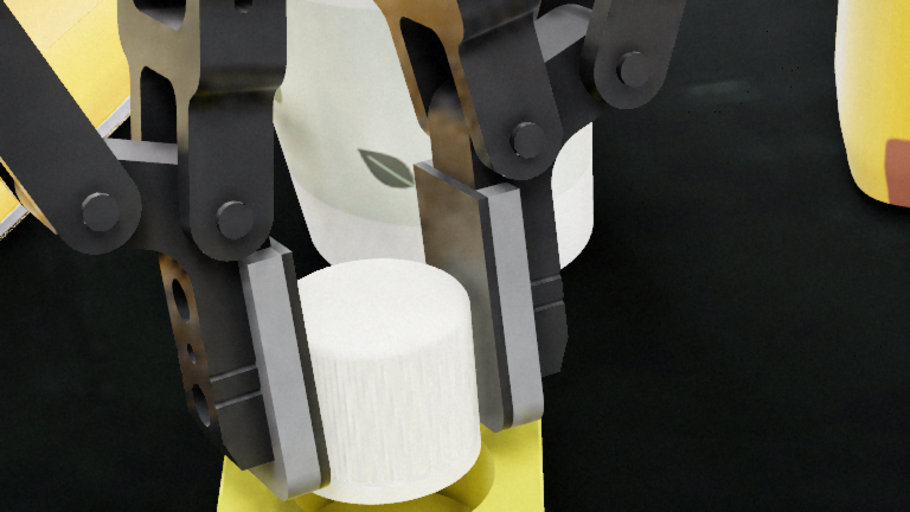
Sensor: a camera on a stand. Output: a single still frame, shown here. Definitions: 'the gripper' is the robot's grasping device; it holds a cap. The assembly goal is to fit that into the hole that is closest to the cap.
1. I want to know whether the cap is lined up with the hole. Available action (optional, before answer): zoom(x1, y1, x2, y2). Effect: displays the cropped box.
zoom(170, 102, 580, 512)
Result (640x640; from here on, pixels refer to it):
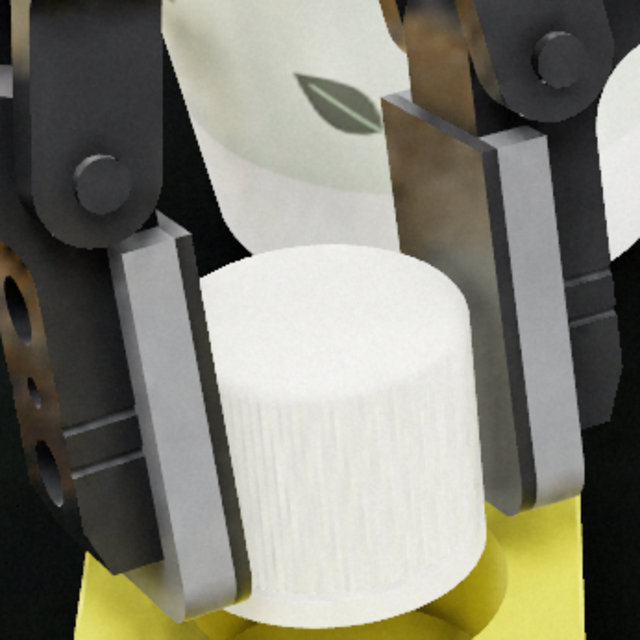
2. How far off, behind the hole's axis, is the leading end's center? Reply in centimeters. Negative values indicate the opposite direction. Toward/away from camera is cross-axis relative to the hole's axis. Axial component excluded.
0.18
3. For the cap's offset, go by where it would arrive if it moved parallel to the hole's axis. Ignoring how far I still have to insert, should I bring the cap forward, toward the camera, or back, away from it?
I should bring it forward.
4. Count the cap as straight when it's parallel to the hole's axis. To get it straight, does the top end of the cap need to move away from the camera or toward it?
Toward
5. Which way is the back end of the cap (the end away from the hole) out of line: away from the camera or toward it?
Away from the camera
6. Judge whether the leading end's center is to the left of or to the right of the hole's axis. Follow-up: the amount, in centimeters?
Left, 0.10 cm
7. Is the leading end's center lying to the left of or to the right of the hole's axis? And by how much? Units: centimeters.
Left, 0.10 cm
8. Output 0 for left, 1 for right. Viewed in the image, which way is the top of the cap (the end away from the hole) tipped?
0
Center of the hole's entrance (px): (345, 576)
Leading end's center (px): (334, 544)
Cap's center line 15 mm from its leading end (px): (321, 408)
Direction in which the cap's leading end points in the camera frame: [0.07, 0.88, 0.47]
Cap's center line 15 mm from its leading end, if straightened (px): (329, 415)
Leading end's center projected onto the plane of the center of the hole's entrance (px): (335, 565)
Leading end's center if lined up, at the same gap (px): (344, 555)
